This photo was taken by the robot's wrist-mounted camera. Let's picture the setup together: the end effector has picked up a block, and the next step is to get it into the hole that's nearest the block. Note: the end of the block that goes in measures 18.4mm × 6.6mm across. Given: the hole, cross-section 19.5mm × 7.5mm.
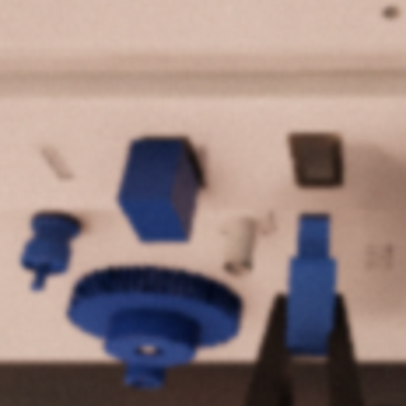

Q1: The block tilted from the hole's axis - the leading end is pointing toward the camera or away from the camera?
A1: Toward
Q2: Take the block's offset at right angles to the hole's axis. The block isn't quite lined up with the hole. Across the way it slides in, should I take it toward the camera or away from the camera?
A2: away
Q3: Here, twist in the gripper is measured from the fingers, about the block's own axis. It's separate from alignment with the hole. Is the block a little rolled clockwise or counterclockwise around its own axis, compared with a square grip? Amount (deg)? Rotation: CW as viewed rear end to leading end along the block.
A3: 5° clockwise
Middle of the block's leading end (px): (313, 228)
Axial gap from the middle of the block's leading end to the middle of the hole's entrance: 21.0 mm
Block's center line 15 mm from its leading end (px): (310, 296)
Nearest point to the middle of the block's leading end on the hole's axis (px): (314, 240)
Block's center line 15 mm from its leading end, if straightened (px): (310, 293)
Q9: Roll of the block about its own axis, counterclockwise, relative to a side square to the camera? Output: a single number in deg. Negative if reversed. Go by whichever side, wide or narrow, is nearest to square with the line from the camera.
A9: -2
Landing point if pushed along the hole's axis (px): (316, 148)
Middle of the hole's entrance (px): (317, 162)
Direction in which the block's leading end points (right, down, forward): [0.01, -0.87, 0.49]
